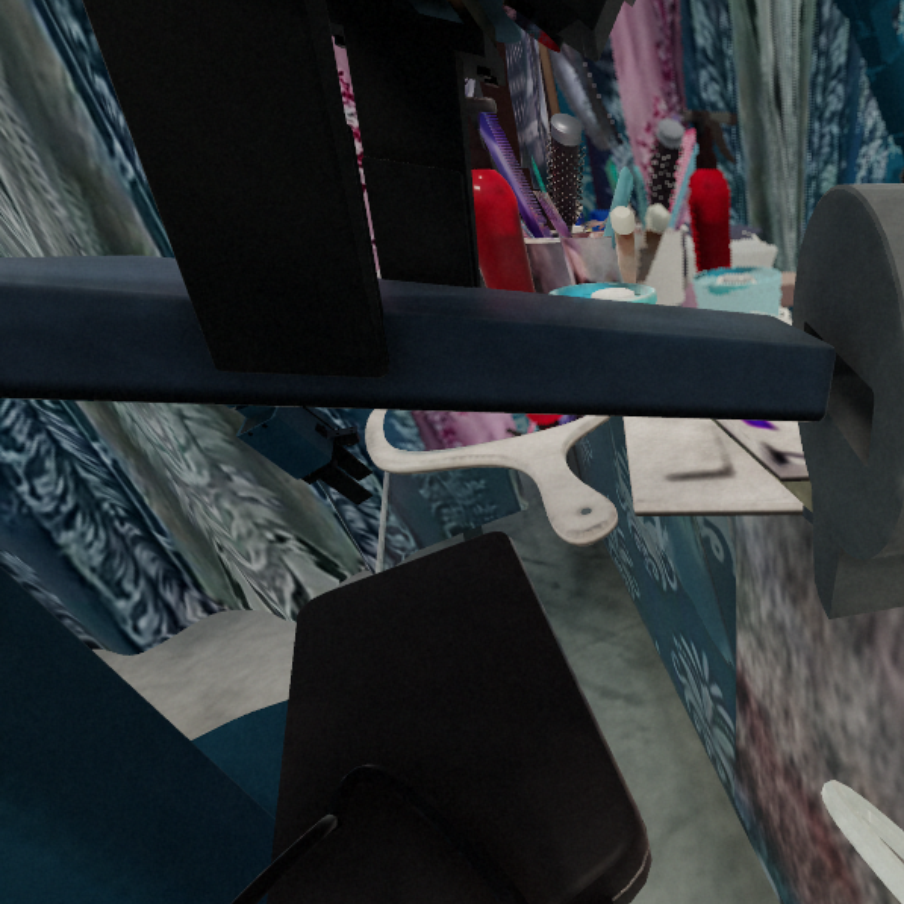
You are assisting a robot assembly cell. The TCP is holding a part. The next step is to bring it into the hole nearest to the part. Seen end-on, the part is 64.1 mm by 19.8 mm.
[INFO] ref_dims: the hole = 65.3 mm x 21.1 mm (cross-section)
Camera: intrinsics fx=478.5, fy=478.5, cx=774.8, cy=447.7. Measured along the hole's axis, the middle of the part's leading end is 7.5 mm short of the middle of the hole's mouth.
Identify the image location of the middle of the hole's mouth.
x=830, y=383
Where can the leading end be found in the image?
x=798, y=360
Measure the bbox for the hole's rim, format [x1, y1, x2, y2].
[803, 319, 875, 469]
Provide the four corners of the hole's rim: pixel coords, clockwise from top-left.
x=804, y=319, x=875, y=392, x=867, y=469, x=803, y=377
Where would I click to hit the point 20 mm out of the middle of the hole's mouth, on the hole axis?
x=764, y=388
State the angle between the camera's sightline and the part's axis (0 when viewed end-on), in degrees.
71°
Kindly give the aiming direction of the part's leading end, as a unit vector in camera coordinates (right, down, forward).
[0.96, 0.01, 0.29]
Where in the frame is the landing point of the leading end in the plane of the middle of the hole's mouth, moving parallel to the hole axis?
x=821, y=359
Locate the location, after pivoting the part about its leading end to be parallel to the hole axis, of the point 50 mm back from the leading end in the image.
x=632, y=373
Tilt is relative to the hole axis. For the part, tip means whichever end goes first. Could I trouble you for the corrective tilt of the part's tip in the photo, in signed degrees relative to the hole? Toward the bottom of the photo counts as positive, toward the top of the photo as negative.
-8°
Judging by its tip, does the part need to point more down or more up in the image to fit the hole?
up
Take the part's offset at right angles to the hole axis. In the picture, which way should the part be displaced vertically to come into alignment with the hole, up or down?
Down
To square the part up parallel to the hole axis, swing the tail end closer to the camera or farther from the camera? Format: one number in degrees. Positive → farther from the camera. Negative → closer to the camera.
6
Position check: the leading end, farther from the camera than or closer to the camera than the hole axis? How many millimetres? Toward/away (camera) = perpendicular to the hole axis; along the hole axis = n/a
farther, 8.3 mm
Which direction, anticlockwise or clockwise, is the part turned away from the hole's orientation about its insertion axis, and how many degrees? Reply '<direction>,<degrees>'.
anticlockwise,7
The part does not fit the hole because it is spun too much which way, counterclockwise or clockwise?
counterclockwise
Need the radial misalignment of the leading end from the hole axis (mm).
11.2 mm
